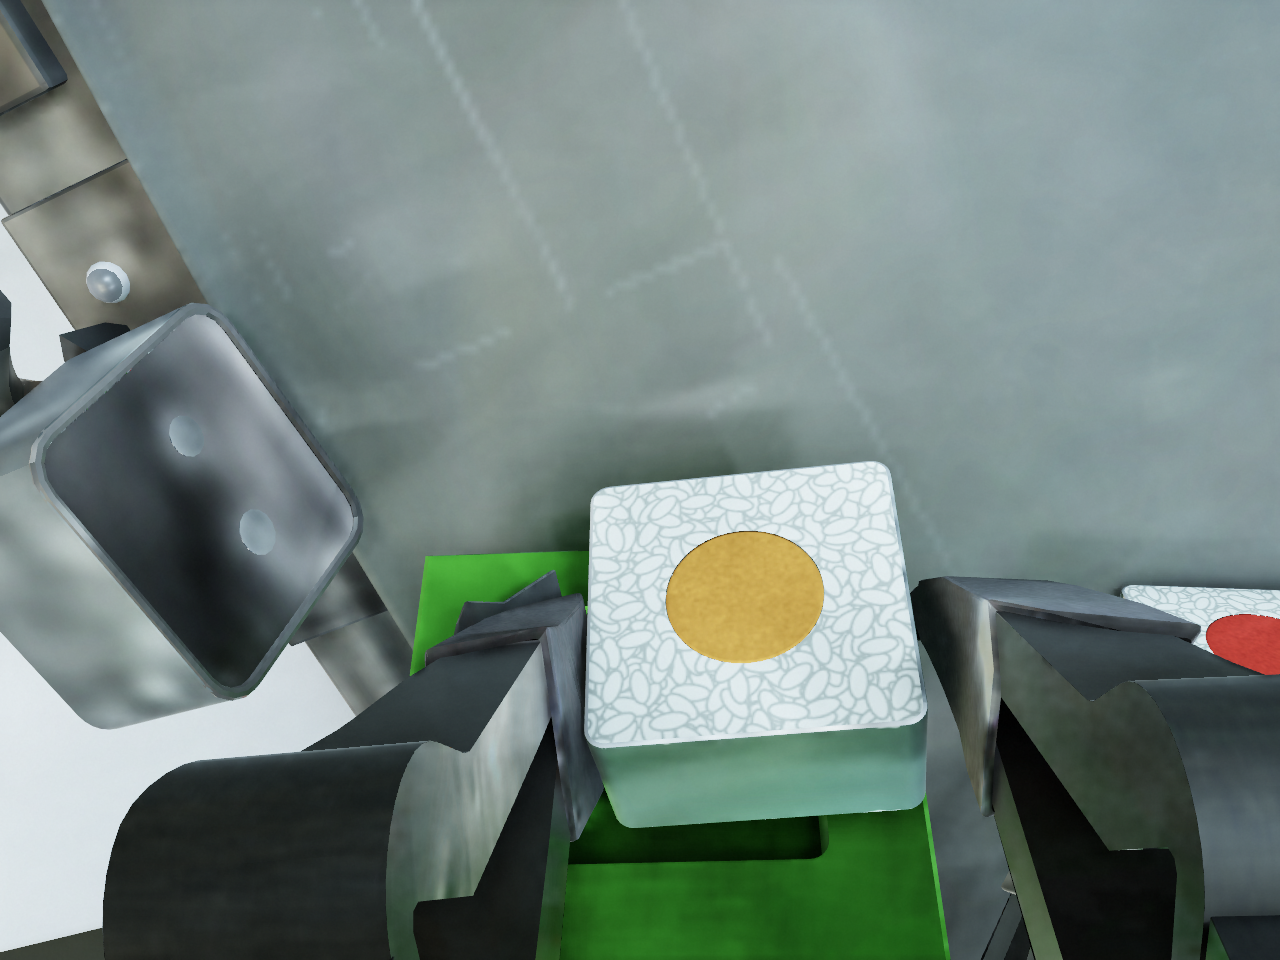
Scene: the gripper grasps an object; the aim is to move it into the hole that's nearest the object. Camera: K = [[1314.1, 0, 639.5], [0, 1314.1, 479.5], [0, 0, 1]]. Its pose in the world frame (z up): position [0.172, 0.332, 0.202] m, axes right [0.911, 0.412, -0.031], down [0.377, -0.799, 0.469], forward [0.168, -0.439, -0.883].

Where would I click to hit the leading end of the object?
[760, 686]
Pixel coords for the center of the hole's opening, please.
[669, 723]
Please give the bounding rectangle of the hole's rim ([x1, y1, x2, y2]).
[514, 599, 831, 865]
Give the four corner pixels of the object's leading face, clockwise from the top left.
[617, 581], [890, 557], [928, 809], [615, 831]
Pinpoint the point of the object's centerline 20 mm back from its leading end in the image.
[746, 599]
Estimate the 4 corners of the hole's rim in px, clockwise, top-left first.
[531, 608], [806, 599], [831, 858], [514, 865]
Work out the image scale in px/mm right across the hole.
7.7
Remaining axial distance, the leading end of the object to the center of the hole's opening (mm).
4.2 mm
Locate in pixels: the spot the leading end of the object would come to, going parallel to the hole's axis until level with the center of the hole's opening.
[760, 703]
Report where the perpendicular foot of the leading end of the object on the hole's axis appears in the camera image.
[668, 707]
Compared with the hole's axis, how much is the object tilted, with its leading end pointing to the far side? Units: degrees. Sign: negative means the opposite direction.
0
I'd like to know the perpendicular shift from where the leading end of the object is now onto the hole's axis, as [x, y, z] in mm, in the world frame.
[-10.0, -6.4, 2.5]
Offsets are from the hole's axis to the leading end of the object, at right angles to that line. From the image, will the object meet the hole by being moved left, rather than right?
Yes
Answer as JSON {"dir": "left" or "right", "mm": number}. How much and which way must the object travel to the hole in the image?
{"dir": "left", "mm": 11.8}
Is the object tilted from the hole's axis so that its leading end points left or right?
right
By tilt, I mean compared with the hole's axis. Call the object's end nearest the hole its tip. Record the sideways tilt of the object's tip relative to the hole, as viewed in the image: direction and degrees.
Right, 5°
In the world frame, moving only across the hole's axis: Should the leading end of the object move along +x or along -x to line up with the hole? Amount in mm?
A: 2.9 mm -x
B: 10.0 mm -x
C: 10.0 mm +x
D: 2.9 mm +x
B
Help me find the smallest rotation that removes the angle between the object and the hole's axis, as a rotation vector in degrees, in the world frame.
[-1, 2, -5]
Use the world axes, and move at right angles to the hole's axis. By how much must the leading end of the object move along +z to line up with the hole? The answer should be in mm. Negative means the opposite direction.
+2.5
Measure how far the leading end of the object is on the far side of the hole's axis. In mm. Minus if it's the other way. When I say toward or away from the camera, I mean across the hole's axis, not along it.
+2.7
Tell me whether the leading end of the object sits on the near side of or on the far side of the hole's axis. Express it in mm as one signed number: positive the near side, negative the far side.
-2.7
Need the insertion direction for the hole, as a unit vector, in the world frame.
[0.43, -0.82, -0.38]
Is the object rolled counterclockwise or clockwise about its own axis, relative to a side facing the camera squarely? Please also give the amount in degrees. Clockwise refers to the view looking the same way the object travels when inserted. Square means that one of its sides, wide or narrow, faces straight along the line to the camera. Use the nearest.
clockwise, 5°
